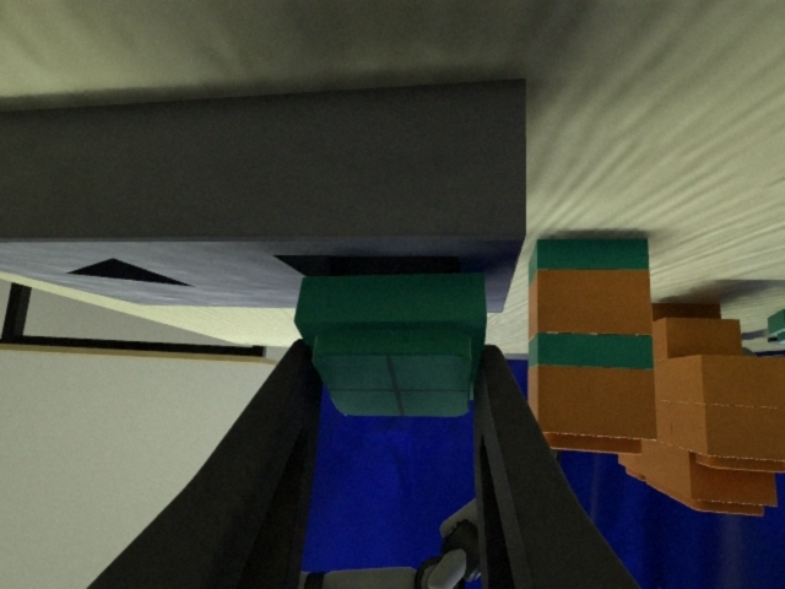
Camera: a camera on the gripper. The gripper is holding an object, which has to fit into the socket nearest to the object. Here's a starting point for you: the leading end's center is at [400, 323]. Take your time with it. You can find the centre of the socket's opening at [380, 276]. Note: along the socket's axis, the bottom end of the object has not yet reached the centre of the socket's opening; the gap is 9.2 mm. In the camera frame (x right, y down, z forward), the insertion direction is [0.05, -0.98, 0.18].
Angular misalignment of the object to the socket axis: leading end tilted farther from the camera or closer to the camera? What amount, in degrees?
25° farther
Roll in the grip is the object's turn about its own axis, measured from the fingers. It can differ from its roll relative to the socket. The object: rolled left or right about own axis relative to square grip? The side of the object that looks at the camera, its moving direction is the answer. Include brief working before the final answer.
Across its leading end, its midline runs from [322, 323] to [480, 322]
Square in the fingers, that would run from [321, 321] to [480, 325]
So it's rolled about 4° left
=> left
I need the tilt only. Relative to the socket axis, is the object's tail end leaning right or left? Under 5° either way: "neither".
neither
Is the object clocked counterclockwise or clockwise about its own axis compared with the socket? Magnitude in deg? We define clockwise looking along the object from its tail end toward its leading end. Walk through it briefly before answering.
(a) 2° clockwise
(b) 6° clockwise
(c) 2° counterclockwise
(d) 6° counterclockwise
Across its leading end, its midline runs from [322, 323] to [480, 322]
Matched to the socket, that would run from [323, 325] to [480, 320]
So it's rolled about 2° clockwise
=> a
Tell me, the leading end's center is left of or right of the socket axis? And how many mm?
4.3 mm right
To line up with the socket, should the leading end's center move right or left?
left
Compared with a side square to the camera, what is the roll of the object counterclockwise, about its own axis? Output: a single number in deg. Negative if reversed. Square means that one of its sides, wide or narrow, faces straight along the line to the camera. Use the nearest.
+7
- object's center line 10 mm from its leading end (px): [397, 368]
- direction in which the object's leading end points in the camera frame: [0.06, -0.81, 0.58]
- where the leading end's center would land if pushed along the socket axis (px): [402, 277]
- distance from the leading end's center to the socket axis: 4.3 mm
